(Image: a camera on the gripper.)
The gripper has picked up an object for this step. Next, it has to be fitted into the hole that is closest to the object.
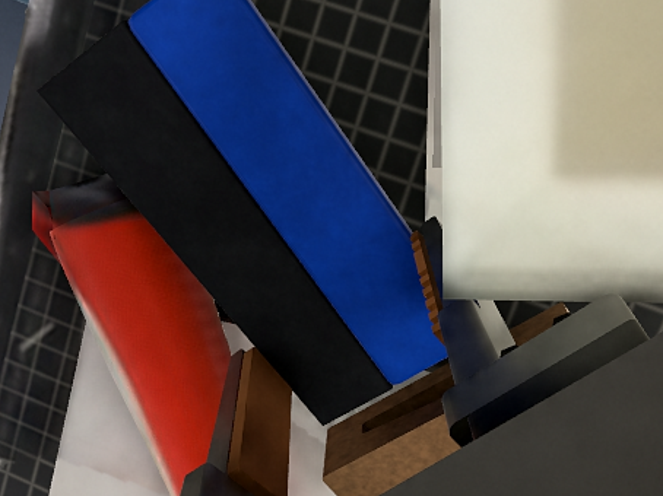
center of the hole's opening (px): (442, 388)
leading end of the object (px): (399, 383)
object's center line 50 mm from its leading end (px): (274, 216)
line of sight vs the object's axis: 65°
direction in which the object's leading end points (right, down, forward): [0.55, 0.78, 0.29]
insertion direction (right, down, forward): [0.55, 0.74, 0.38]
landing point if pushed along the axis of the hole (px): (416, 404)

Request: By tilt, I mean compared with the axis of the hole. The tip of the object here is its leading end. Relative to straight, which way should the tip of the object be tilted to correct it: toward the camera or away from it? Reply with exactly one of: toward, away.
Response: away
